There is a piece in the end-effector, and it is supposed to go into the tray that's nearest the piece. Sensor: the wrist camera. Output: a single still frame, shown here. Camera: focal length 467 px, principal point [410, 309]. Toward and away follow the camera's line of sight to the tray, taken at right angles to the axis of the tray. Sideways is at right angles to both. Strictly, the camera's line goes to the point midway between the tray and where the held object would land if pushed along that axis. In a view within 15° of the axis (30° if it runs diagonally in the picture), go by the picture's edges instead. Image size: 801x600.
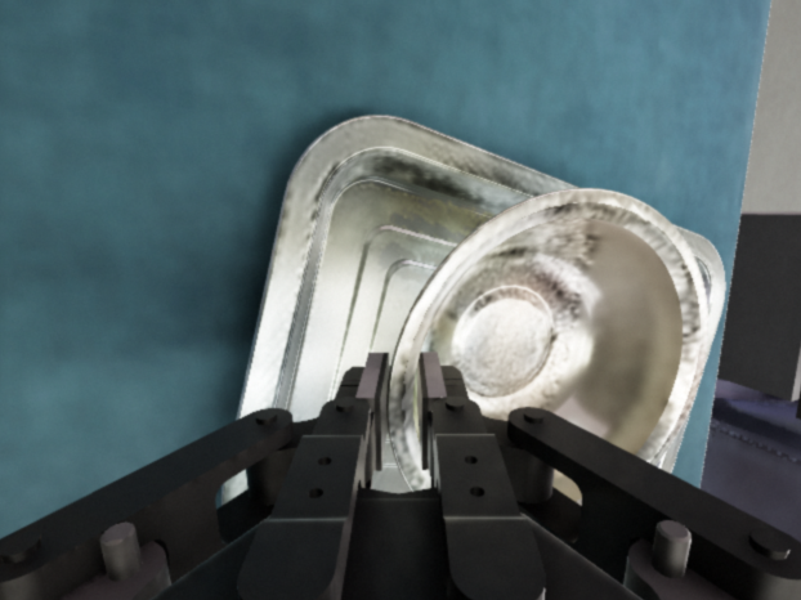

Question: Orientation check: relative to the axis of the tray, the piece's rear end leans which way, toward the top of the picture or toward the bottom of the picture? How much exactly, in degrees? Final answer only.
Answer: Down, 5°
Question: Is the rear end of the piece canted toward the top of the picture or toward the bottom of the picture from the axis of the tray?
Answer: Down
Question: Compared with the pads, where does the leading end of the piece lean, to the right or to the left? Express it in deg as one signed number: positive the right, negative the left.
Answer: -19
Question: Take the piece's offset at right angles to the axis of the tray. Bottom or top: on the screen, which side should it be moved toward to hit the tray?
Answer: bottom
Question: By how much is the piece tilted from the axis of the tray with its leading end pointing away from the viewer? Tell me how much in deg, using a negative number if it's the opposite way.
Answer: 2
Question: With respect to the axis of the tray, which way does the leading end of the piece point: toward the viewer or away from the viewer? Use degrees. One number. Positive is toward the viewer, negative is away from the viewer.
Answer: -2
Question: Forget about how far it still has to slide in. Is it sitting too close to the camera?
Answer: Yes
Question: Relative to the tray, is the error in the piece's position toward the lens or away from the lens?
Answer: Toward the lens
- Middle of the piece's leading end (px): [503, 342]
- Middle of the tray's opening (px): [528, 381]
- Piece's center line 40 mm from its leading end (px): [561, 377]
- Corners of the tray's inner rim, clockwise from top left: [336, 128], [723, 267], [641, 531], [243, 549]
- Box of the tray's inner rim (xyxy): [243, 128, 723, 549]
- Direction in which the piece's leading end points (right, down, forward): [-0.33, -0.25, 0.91]
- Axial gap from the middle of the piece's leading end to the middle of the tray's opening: 5 mm
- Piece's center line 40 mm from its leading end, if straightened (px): [568, 370]
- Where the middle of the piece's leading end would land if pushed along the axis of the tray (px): [497, 339]
